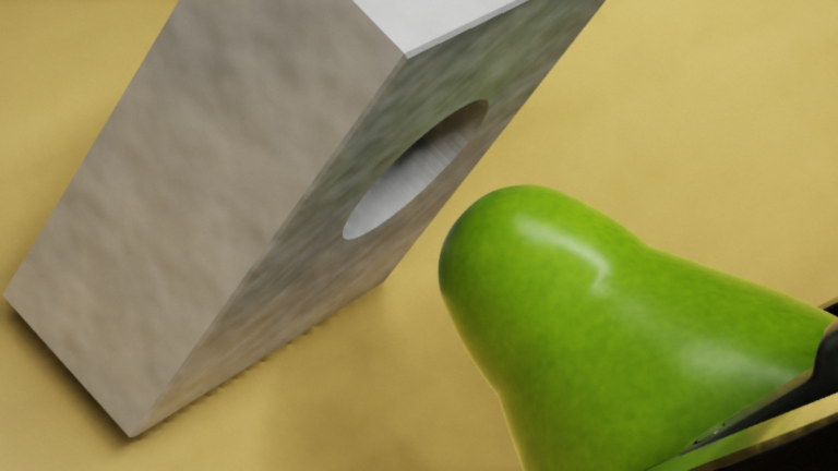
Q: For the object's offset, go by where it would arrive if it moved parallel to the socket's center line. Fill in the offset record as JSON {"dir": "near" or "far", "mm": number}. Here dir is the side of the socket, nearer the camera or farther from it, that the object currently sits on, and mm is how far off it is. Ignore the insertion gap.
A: {"dir": "near", "mm": 2.0}

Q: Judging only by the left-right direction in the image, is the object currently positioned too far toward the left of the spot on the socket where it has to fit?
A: No

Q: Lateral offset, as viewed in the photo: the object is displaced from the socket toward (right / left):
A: Right

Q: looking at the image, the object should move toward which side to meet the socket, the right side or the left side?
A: the left side
